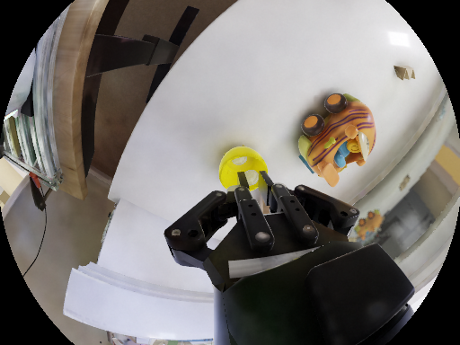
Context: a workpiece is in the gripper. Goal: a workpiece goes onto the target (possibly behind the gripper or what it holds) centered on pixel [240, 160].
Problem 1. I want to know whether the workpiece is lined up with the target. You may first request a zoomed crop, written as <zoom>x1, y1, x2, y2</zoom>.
<zoom>180, 100, 280, 200</zoom>
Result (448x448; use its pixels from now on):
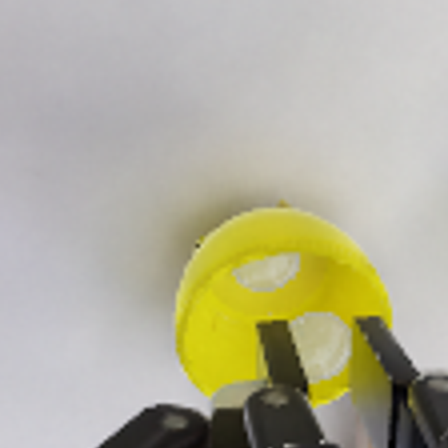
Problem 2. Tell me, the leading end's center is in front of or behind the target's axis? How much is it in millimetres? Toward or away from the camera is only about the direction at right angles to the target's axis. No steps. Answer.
In front, 0.5 mm
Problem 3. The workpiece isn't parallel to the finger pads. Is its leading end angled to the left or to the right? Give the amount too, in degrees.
Unclear from this view: somewhere between 14° left and 17° right. A closer look or another angle would help.
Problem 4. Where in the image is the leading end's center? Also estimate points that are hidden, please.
(313,341)
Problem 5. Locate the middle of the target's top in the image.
(268,272)
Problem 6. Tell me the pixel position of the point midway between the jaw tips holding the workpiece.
(316,356)
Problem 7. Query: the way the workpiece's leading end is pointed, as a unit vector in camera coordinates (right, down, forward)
[-0.07, -0.58, 0.81]
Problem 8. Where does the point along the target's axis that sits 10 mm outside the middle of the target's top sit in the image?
(274,292)
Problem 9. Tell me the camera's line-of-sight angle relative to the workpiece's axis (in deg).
39°
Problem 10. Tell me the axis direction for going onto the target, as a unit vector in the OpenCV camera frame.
[-0.10, -0.62, 0.77]
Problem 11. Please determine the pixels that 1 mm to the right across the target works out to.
3.5
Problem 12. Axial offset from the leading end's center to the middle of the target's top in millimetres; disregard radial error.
33.8 mm
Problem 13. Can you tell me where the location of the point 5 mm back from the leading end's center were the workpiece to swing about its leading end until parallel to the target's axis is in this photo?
(317,354)
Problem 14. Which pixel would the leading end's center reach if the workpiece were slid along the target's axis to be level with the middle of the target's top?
(289,264)
